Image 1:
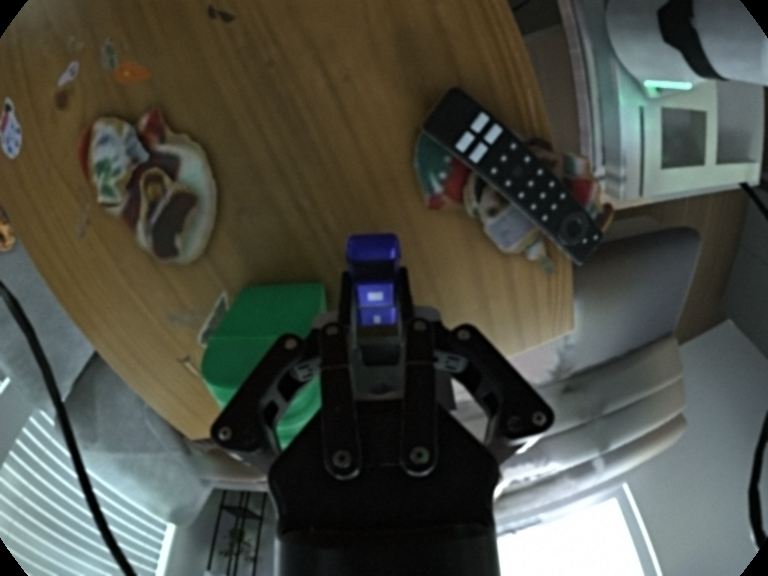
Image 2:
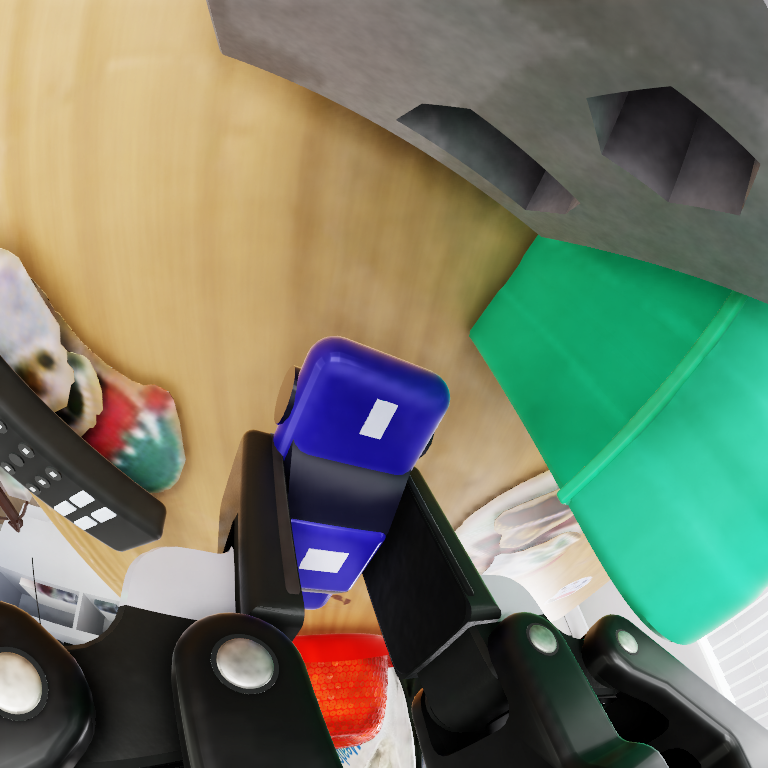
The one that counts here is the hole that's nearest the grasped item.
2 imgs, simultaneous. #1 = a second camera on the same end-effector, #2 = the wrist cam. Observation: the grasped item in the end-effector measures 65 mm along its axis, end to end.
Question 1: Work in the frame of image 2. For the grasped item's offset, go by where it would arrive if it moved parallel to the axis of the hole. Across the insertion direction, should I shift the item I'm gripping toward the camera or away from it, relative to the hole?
I should shift it toward the camera.
